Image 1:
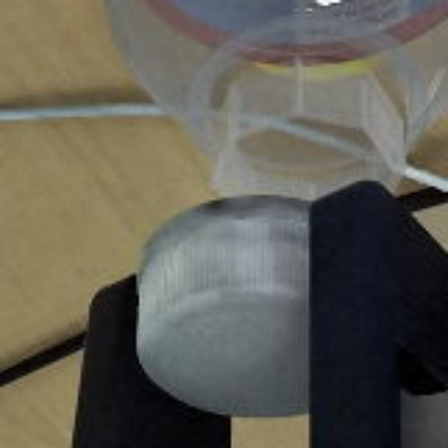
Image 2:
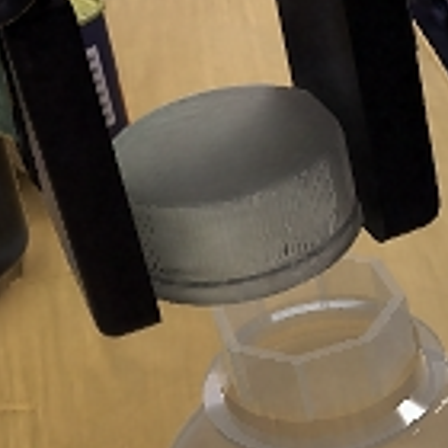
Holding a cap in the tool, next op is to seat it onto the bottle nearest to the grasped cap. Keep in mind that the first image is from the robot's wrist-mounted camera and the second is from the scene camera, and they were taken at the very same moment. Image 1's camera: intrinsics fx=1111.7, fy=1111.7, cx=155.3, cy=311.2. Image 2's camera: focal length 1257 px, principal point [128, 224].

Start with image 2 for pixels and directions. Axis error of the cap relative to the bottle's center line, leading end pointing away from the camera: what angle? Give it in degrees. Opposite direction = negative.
+1
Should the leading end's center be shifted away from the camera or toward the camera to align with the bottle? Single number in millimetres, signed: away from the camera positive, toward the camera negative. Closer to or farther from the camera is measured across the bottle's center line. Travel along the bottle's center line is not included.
+1
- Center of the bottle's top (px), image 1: [305, 177]
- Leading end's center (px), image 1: [260, 273]
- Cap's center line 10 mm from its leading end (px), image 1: [259, 344]
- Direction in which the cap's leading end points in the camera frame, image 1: [0.07, -0.82, 0.56]
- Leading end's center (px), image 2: [238, 231]
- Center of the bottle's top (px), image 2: [306, 302]
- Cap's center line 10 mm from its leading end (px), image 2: [221, 157]
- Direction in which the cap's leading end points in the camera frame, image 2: [0.24, 0.83, 0.50]
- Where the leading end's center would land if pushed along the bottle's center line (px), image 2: [259, 317]
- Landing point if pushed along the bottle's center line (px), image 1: [263, 194]
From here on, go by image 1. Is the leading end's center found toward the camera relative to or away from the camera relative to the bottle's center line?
Away
